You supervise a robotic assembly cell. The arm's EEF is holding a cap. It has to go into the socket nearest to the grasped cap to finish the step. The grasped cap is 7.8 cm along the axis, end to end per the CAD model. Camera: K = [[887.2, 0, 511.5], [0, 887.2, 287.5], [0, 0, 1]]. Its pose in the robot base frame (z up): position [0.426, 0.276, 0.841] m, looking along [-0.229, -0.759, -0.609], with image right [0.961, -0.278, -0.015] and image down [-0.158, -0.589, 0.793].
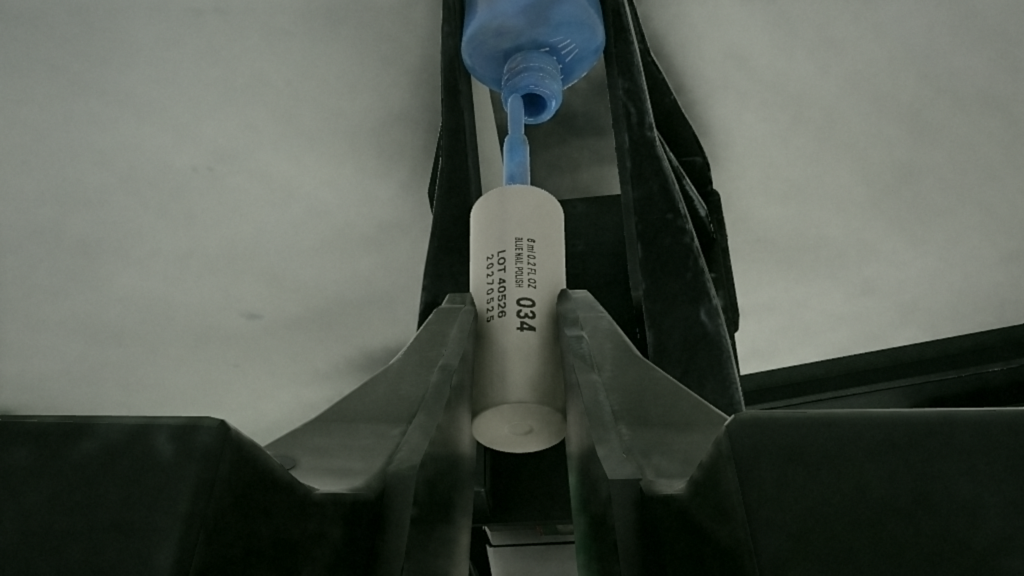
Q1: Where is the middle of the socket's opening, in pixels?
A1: (531, 105)

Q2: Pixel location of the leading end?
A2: (515, 96)

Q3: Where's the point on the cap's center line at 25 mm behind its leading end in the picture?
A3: (516, 181)

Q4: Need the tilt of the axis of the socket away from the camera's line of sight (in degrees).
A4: 41

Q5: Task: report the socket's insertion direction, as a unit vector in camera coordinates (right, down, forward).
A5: [0.01, -0.79, 0.61]

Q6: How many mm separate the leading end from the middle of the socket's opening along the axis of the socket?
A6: 1 mm

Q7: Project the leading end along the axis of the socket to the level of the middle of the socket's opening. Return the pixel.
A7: (515, 92)

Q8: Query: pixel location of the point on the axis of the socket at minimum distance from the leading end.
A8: (531, 108)

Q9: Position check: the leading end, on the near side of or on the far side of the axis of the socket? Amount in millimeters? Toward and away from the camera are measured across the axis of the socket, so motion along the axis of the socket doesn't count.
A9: 3 mm to the near side

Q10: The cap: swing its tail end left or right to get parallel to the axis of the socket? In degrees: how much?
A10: 1° left

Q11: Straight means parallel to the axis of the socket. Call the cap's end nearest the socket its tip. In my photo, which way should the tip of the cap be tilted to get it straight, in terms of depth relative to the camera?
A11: Toward the camera

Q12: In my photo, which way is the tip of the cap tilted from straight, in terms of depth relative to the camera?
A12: Away from the camera

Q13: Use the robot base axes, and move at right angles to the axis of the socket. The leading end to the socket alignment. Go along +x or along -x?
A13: +x

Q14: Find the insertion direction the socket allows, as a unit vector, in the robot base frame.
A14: [0.00, 0.00, -1.00]

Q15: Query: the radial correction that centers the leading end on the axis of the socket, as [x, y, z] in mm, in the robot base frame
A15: [2.3, -4.1, 0.0]

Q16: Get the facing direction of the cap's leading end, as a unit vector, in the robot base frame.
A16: [-0.03, -0.03, -1.00]

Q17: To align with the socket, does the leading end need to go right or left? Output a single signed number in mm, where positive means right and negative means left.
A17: +3

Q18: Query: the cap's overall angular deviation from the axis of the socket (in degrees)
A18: 2
